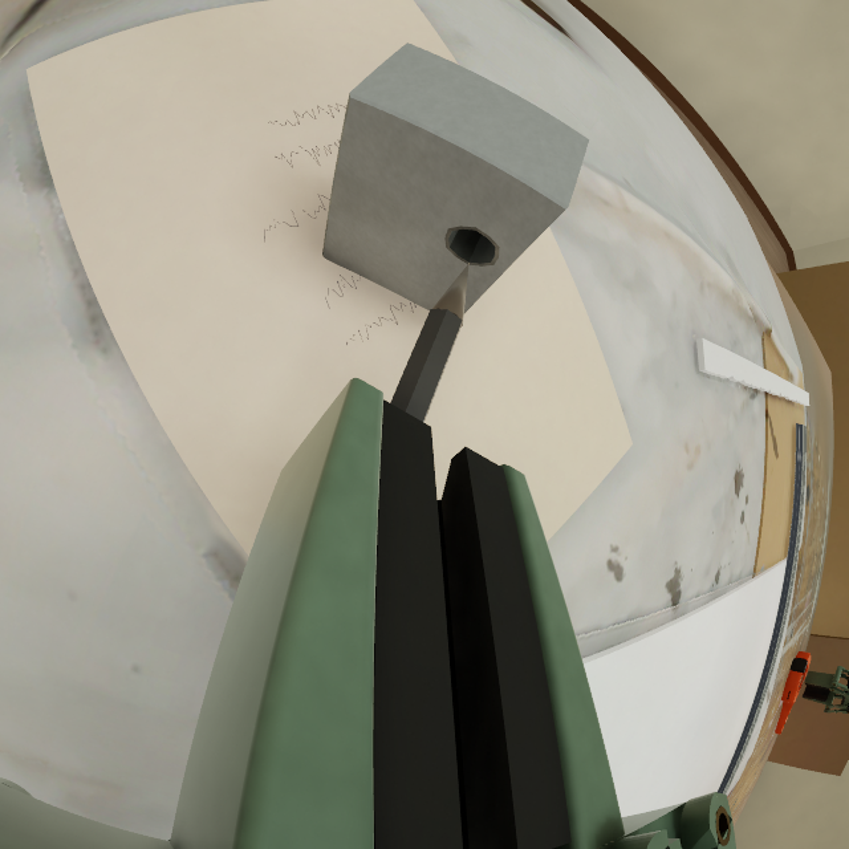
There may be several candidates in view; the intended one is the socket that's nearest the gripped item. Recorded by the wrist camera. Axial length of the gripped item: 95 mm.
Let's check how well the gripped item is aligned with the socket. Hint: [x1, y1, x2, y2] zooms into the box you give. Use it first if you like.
[360, 180, 560, 380]
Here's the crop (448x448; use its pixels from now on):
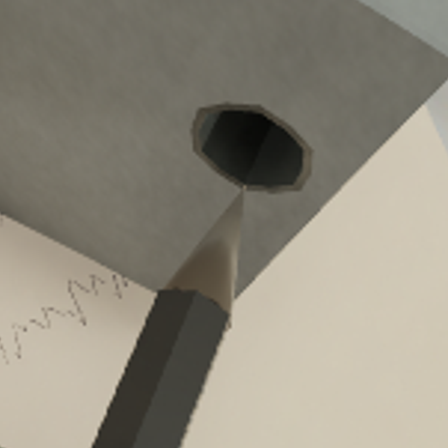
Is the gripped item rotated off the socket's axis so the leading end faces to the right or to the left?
left
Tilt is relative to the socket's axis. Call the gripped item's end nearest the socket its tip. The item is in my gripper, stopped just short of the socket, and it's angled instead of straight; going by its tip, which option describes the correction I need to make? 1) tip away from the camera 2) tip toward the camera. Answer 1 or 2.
2
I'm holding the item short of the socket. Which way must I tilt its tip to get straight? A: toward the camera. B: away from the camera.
A
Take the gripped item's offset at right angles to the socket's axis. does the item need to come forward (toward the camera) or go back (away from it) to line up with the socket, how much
forward, 1.6 mm
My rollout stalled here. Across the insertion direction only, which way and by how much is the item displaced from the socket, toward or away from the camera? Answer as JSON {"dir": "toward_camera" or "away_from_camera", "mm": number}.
{"dir": "away_from_camera", "mm": 1.6}
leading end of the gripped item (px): [244, 186]
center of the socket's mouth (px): [251, 149]
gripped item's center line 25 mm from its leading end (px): [151, 413]
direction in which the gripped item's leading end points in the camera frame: [0.34, -0.89, 0.31]
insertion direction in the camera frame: [0.38, -0.89, 0.25]
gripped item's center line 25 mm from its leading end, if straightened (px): [138, 415]
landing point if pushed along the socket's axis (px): [255, 163]
